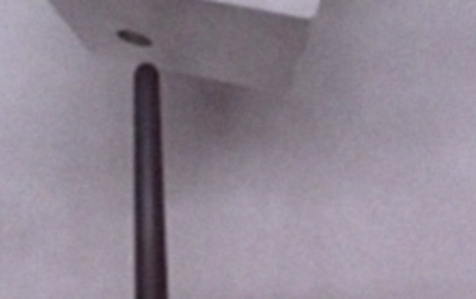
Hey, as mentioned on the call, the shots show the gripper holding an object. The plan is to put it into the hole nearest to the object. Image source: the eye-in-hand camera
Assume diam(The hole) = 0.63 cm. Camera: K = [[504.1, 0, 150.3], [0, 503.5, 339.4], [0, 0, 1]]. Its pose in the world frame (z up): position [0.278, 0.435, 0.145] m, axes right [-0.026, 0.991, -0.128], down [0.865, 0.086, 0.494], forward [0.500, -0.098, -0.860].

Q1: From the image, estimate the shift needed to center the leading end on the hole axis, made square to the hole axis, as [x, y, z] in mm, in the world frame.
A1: [-0.6, -2.7, 0.3]

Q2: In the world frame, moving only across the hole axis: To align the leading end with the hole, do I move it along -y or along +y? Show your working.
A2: Move right ≈ -2.8 mm, along [0.23, 0.96, -0.14]
Move to the far side ≈ 0.1 mm, along [0.27, -0.20, -0.94]
y: -2.8 × 0.96 + 0.1 × -0.2 = -2.7 mm
Answer: -y

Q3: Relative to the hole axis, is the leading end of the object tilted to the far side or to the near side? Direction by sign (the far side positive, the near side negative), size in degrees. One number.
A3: +8

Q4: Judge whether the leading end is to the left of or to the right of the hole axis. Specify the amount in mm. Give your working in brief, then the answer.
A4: Leading end at (146, 63), hole at (134, 38)
Gap along the axis ≈ 3.2 mm
Pushed straight in, it lands at (150, 43)
Its miss has a component of 16.8 px right
Scale that way ≈ 6.1 px/mm
Offset = 16.8 / 6.1 = 2.8 mm
Answer: 2.8 mm right

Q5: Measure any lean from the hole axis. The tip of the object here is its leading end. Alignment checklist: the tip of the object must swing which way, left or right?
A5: right

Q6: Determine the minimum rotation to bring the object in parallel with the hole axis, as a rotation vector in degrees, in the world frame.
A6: [6, 4, -15]

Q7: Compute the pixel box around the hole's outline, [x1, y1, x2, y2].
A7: [116, 30, 152, 47]

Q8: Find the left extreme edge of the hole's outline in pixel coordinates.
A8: (116, 33)

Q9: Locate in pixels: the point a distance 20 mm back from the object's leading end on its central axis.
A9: (149, 186)

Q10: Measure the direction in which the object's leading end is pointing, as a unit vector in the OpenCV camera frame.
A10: [-0.03, -0.99, -0.11]

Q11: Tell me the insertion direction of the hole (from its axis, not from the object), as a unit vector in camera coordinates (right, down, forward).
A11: [0.24, -0.95, -0.22]

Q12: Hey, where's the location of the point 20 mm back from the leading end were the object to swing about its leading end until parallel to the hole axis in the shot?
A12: (118, 184)

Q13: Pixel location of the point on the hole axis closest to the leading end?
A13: (130, 59)
